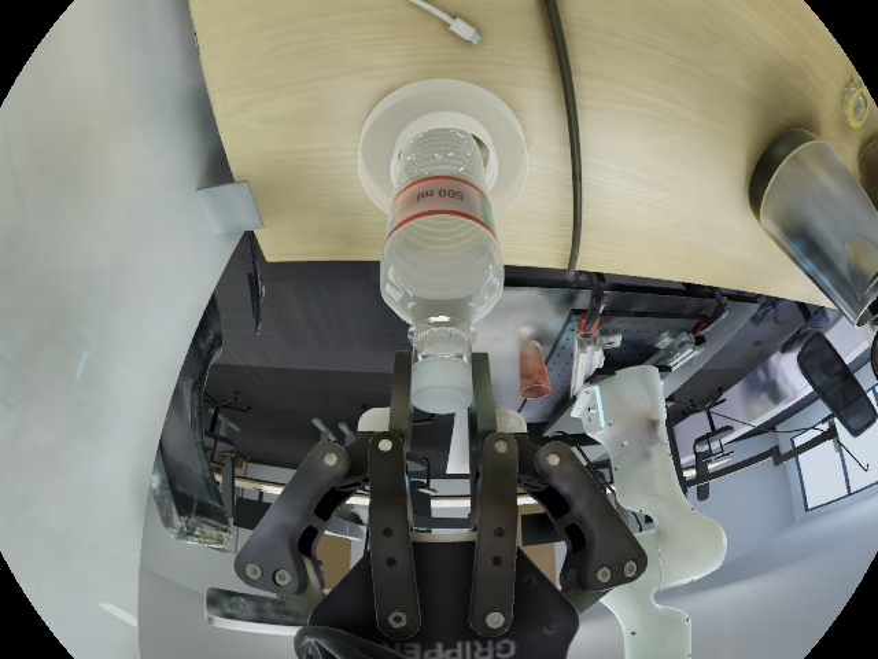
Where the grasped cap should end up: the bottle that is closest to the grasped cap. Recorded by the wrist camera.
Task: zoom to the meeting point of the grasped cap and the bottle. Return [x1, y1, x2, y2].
[370, 310, 510, 450]
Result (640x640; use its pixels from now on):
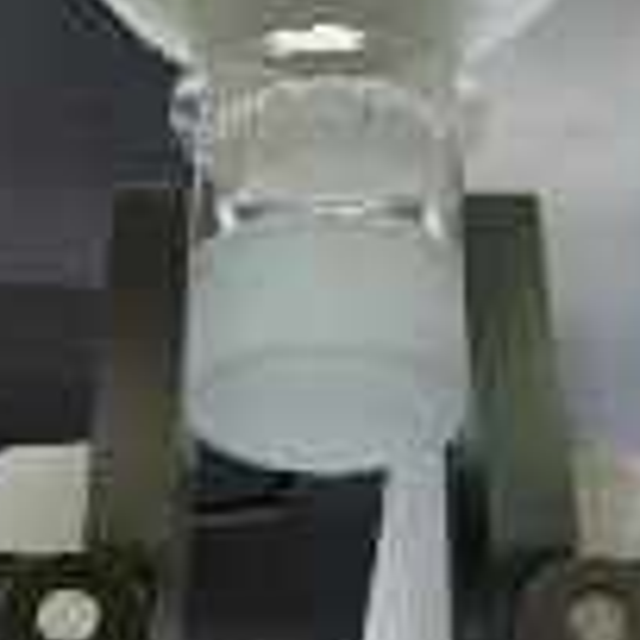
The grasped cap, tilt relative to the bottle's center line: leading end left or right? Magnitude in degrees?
0°
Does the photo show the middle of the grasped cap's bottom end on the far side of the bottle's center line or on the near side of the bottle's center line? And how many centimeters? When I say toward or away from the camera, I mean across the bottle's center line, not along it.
far side, 0.35 cm
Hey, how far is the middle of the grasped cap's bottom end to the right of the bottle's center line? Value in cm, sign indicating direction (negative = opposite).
-0.03
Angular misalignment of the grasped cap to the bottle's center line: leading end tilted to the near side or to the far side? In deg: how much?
far side, 6°
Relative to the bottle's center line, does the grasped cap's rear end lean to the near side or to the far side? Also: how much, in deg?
near side, 6°
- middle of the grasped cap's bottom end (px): x=327, y=298
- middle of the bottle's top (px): x=330, y=222
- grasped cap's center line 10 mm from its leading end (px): x=328, y=392
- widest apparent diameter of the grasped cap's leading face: 310 px
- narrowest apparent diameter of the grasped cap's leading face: 166 px
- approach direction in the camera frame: [0.00, -0.82, 0.57]
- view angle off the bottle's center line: 60°
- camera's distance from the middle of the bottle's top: 14.4 cm
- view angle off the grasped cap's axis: 57°
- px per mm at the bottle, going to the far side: 5.3
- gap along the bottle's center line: 0.61 cm
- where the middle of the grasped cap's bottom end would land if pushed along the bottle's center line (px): x=327, y=240
